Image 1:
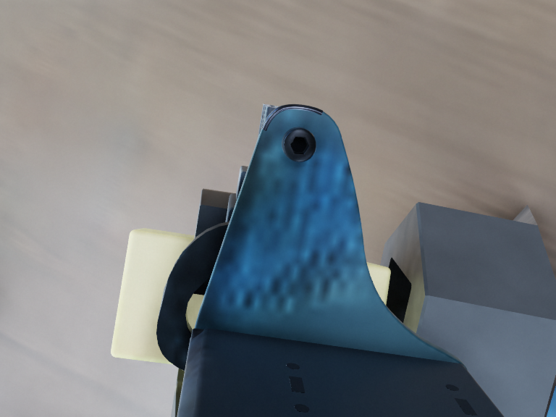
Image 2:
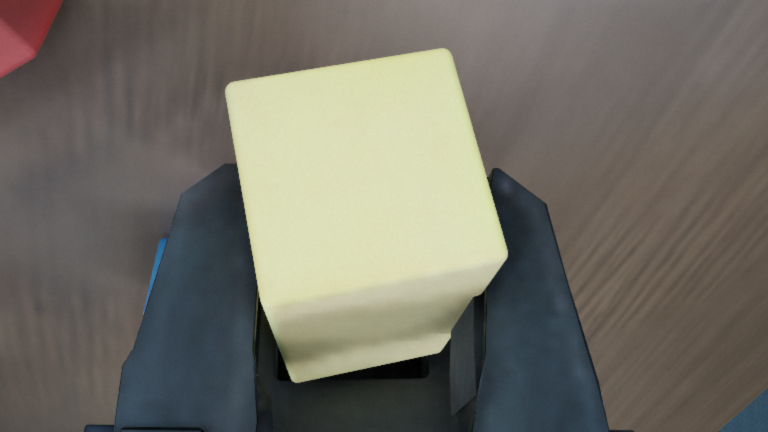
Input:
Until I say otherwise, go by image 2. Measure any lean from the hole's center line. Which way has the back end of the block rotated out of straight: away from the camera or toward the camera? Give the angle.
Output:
Toward the camera, 6°

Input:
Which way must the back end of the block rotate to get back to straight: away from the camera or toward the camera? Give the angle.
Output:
Away from the camera, 6°

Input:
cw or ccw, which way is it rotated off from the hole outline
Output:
ccw

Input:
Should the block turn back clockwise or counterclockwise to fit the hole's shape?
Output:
clockwise

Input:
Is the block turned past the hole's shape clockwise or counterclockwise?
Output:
counterclockwise
